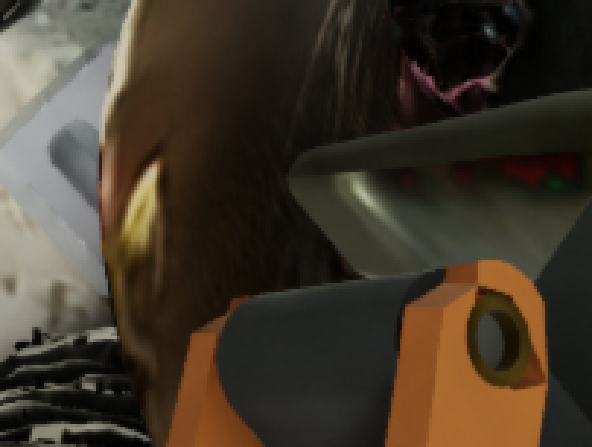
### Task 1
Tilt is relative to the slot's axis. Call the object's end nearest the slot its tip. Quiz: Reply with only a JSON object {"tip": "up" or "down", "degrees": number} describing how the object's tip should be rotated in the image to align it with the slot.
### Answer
{"tip": "down", "degrees": 2}

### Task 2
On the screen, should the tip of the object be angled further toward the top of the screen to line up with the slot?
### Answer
No

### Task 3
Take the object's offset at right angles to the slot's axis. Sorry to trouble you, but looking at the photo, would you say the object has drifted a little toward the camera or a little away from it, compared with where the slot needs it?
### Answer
away

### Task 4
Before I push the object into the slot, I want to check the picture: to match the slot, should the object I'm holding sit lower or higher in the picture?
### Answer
higher

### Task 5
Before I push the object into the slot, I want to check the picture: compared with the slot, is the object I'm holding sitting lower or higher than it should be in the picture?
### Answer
lower

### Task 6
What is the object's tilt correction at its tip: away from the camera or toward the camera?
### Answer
The tip needs 5° away from the camera.

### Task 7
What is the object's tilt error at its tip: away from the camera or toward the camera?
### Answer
The tip is off by 5° toward the camera.
